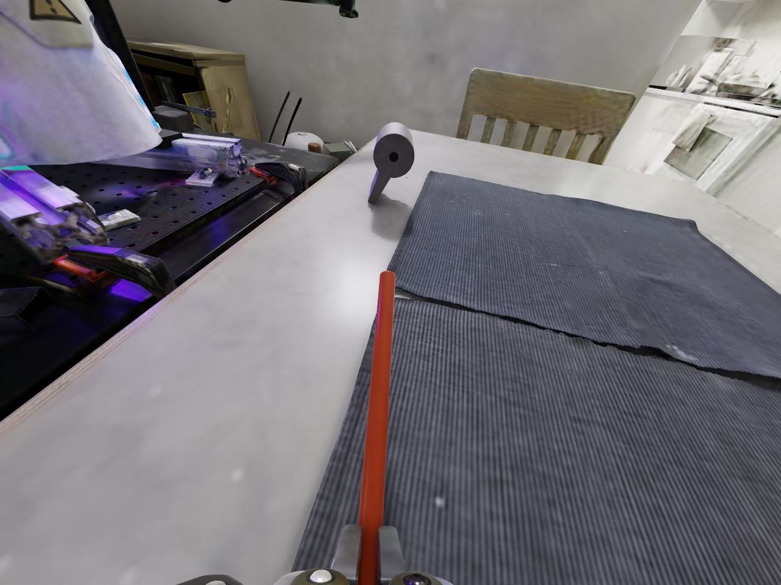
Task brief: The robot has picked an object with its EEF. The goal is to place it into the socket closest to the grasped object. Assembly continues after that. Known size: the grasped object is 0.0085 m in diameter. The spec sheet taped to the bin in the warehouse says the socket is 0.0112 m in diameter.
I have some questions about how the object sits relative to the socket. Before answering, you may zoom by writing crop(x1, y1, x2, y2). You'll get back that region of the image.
crop(260, 80, 530, 350)
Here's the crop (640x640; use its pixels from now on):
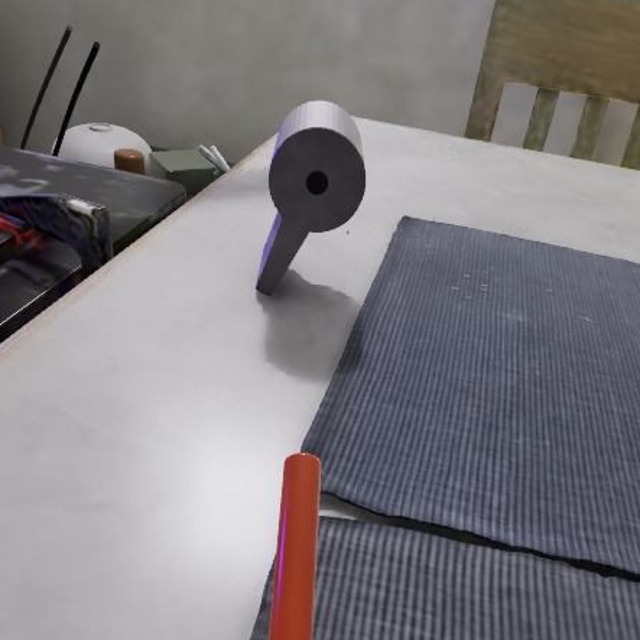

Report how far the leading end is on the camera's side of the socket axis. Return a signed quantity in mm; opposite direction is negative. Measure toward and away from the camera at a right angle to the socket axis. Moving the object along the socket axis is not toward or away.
6.3

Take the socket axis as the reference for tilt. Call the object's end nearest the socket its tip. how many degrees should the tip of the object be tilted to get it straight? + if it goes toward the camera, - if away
-17°

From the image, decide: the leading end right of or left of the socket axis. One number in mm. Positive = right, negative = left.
0.1

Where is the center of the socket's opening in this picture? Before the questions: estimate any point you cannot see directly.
(317, 183)

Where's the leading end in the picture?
(302, 463)

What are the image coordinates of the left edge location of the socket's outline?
(305, 182)

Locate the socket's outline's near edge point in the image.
(317, 170)

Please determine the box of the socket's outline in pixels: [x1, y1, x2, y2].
[305, 170, 328, 194]

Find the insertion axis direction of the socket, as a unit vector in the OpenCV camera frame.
[0.03, -0.69, 0.73]

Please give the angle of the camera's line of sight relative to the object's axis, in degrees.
56 degrees

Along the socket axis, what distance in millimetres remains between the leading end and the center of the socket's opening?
228.5 mm

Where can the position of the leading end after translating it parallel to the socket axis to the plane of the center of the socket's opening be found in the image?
(317, 169)
